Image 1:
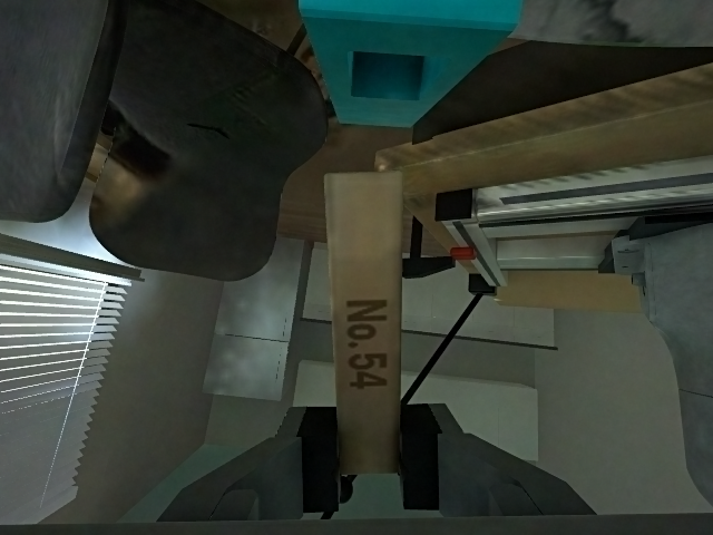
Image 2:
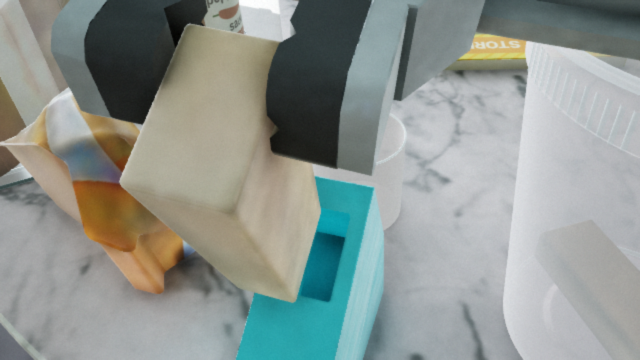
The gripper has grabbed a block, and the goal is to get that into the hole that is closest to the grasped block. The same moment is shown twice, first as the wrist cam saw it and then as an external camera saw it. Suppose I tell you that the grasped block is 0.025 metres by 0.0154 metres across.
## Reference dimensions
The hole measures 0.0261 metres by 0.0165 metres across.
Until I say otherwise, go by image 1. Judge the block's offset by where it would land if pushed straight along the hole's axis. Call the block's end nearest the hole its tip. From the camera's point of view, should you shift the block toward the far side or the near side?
The near side

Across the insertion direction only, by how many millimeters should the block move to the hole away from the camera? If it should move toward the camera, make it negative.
-4 mm

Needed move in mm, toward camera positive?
4 mm

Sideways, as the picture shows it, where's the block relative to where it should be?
Too far left

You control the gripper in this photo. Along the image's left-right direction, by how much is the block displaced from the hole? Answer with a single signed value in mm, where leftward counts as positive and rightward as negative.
+5 mm

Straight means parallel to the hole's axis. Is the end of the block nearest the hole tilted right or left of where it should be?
left

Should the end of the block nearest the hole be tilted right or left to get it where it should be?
right

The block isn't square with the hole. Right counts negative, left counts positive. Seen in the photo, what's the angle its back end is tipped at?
-5°

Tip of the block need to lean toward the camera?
Yes

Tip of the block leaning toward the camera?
No
